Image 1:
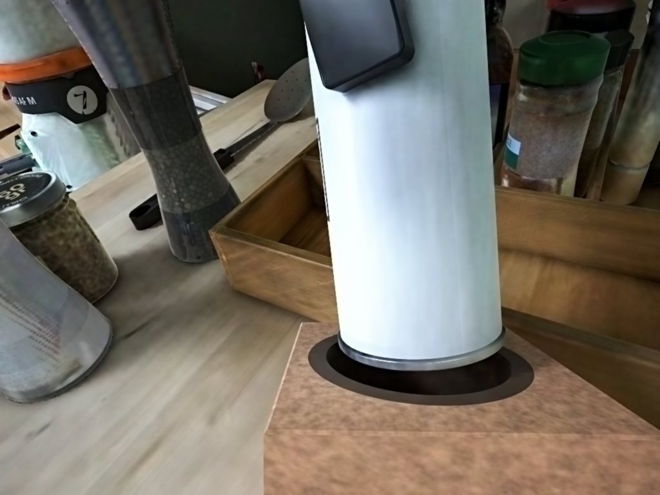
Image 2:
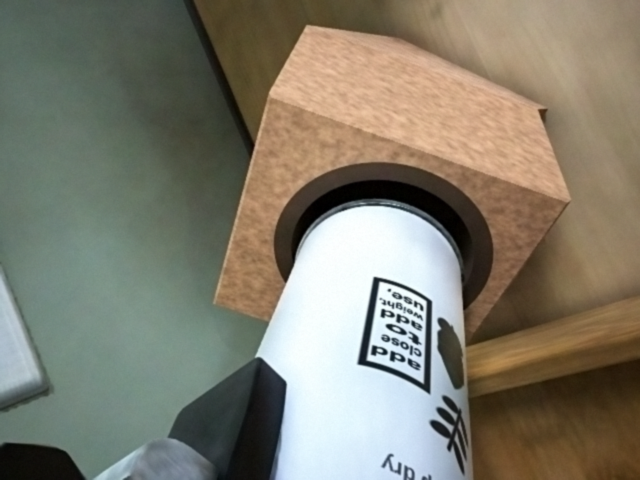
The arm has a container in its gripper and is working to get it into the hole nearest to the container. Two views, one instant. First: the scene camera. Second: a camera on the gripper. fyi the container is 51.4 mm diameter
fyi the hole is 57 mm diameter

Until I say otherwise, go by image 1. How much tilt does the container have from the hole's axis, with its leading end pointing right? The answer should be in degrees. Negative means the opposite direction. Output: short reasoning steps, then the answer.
Leading end at (418, 334)
50 mm back along its center line: (405, 176)
If it were straight, that would be at (422, 176)
The difference has a component of 17.1 px left
At about 3.35 px/mm, that's 17.1 / 3.35 = 5.1 mm
Its tail end leans asin(5.1 / 50) = 6° that way, so its leading end points right
Answer: 6
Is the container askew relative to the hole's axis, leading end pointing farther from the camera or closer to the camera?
farther
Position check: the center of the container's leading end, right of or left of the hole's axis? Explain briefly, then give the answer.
Leading end at (418, 334), hole at (415, 356)
Gap along the axis ≈ 7.1 mm
Pushed straight in, it lands at (418, 356)
Its miss has a component of 3.0 px right
Scale that way ≈ 3.2 px/mm
Offset = 3.0 / 3.2 = 0.9 mm
Answer: right
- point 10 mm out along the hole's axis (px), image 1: (415, 325)
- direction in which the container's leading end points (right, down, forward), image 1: [0.11, 0.98, 0.15]
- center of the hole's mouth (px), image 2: (380, 258)
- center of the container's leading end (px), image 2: (377, 274)
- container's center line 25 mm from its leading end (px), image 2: (369, 324)
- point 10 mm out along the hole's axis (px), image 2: (378, 278)
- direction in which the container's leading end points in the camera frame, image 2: [0.18, -0.48, 0.86]
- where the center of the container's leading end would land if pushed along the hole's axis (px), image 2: (379, 260)
